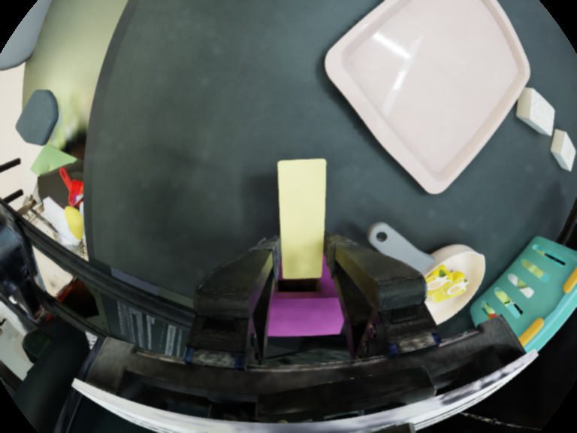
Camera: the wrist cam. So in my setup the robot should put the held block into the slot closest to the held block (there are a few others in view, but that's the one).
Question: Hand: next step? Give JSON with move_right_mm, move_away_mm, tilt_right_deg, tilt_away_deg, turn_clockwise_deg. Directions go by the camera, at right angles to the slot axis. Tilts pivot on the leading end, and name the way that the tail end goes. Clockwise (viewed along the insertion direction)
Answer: {"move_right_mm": -2.0, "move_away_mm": -1.6, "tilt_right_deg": 4, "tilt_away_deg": -5, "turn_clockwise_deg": -2}

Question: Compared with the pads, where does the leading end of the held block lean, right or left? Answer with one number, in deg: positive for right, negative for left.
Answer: 0

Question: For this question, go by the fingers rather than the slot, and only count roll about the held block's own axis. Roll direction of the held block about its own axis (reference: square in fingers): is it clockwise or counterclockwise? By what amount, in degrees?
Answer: 1° clockwise

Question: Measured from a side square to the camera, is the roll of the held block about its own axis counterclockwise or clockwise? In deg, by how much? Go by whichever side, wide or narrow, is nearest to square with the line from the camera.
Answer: 3° counterclockwise

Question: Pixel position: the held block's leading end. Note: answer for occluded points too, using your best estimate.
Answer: x=301, y=275

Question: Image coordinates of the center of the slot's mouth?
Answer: x=298, y=285

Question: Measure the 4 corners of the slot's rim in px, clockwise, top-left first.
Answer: x=278, y=280, x=316, y=279, x=319, y=291, x=278, y=291

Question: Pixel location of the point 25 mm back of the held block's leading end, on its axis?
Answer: x=301, y=242

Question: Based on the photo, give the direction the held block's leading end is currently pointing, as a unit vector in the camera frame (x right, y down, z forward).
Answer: [0.03, 0.94, 0.34]

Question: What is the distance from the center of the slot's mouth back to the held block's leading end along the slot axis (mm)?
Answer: 8.7

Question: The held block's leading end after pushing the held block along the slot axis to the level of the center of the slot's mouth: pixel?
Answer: x=301, y=284
